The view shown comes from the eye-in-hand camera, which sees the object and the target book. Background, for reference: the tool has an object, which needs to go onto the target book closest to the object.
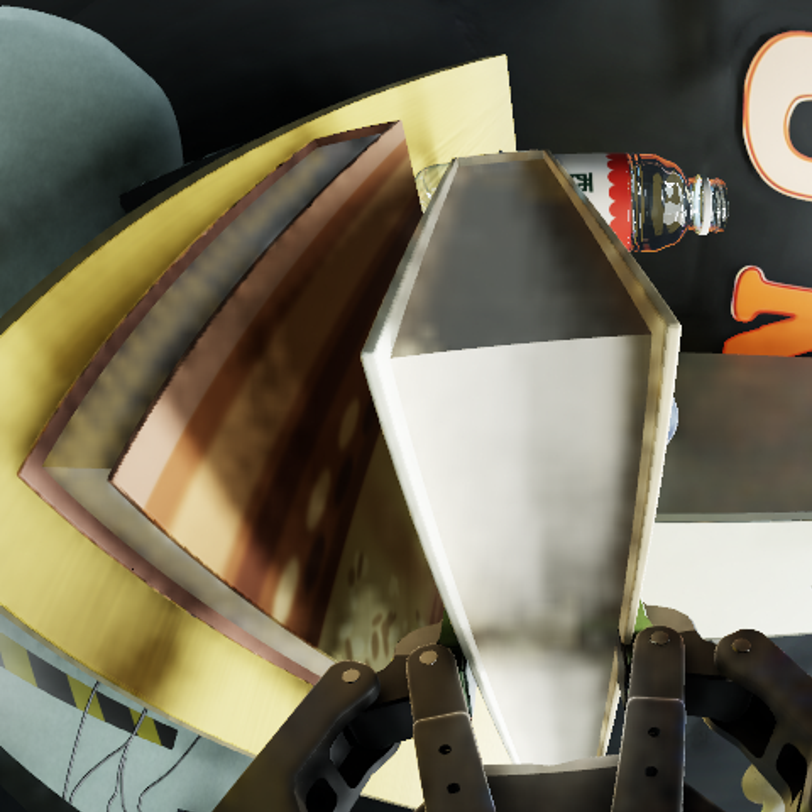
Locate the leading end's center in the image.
(482, 508)
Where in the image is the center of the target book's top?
(430, 501)
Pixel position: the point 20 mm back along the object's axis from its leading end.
(531, 503)
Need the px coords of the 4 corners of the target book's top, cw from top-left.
(402, 117), (499, 503), (470, 739), (109, 481)
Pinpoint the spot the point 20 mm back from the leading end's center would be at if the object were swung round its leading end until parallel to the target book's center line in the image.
(531, 509)
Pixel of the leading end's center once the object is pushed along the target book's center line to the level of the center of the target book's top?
(420, 506)
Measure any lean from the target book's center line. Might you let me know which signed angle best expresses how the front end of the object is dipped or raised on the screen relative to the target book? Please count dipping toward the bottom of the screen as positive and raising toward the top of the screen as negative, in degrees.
+6°
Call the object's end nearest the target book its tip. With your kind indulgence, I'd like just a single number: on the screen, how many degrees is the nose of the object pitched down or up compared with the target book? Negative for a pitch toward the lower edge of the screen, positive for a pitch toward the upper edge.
-6°
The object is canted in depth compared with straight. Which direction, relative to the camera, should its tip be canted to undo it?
Away from the camera
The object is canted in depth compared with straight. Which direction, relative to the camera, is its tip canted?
Toward the camera
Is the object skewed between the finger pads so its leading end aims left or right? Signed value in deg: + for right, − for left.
-88
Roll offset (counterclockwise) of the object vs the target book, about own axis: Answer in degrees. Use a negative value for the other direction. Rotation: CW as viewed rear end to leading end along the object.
-10
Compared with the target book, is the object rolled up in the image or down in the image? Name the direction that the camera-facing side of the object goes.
Up
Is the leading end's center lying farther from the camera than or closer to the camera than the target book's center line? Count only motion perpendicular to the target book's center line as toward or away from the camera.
Closer
